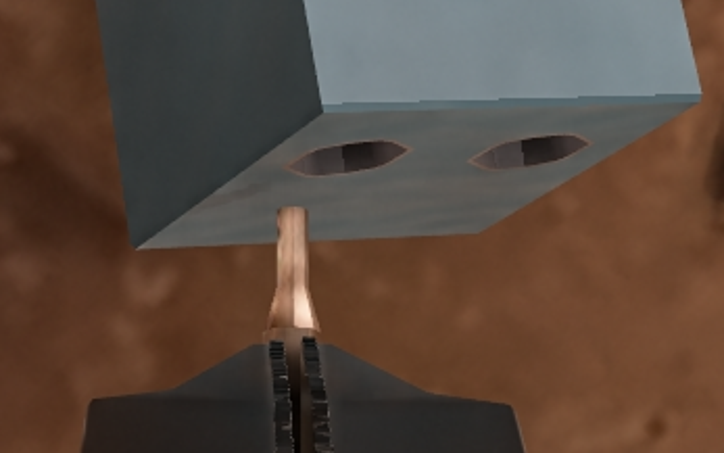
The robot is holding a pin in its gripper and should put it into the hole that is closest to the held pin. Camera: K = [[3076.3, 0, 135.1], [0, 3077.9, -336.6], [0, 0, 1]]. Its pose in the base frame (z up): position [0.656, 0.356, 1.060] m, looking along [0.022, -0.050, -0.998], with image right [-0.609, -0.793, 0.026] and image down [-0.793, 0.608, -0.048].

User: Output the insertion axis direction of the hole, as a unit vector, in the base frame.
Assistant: [0.81, -0.46, -0.36]

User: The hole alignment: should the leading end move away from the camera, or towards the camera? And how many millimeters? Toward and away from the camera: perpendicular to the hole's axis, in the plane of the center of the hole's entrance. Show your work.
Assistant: Leading end at (292, 210), hole at (348, 158)
Gap along the axis ≈ 2.7 mm
Pushed straight in, it lands at (286, 176)
Its miss has a component of 8.0 px away from the camera
Scale that way ≈ 3.18 px/mm
Offset = 8.0 / 3.18 = 2.5 mm
So: Towards, 2.5 mm

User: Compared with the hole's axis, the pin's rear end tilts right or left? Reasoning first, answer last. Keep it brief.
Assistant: Leading end at (292, 210)
10 mm back along its center line: (292, 339)
If it were straight, that would be at (313, 338)
The difference has a component of 21.5 px left
At about 13.09 px/mm, that's 21.5 / 13.09 = 1.6 mm
Its rear end leans asin(1.6 / 10) = 9° that way, so its leading end points right
So: Left

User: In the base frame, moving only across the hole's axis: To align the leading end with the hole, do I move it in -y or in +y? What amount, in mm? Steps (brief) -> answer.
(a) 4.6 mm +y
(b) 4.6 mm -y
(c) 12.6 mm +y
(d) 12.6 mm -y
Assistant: Move right ≈ 4.9 mm, along [-0.47, -0.88, 0.06]
Move away from the camera ≈ -2.5 mm, along [-0.35, 0.12, -0.93]
y: 4.9 × -0.88 + -2.5 × 0.12 = -4.6 mm
So: b

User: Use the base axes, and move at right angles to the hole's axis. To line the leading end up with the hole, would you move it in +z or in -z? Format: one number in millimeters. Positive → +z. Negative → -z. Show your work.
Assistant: Move right ≈ 4.9 mm, along [-0.47, -0.88, 0.06]
Move away from the camera ≈ -2.5 mm, along [-0.35, 0.12, -0.93]
z: 4.9 × 0.06 + -2.5 × -0.93 = 2.6 mm
So: 2.6

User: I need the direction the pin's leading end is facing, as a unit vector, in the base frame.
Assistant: [0.72, -0.59, -0.37]

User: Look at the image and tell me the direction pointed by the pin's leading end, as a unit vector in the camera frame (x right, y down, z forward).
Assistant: [0.02, -0.91, 0.41]
